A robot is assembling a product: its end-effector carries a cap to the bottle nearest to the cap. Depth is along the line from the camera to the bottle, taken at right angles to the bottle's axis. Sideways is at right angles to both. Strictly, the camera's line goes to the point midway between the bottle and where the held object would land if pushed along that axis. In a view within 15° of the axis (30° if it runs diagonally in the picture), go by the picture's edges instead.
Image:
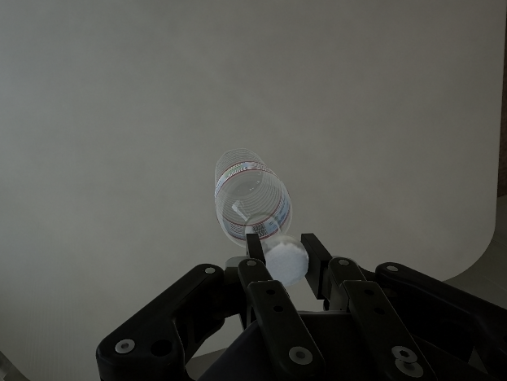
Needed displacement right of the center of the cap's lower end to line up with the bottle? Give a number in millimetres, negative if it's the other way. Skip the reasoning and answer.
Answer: -4
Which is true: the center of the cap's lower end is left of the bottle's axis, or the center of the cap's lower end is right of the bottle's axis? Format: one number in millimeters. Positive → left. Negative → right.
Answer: -4
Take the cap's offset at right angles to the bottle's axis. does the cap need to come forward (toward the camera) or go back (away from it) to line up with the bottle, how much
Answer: forward, 2 mm
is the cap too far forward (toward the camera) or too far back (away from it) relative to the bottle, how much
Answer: too far back, 2 mm
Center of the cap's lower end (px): [280, 256]
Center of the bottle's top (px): [265, 237]
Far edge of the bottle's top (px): [270, 251]
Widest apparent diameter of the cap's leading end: 49 px
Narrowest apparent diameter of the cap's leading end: 44 px
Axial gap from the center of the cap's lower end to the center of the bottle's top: 24 mm
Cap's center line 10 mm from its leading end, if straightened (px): [284, 265]
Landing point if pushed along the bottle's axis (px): [272, 237]
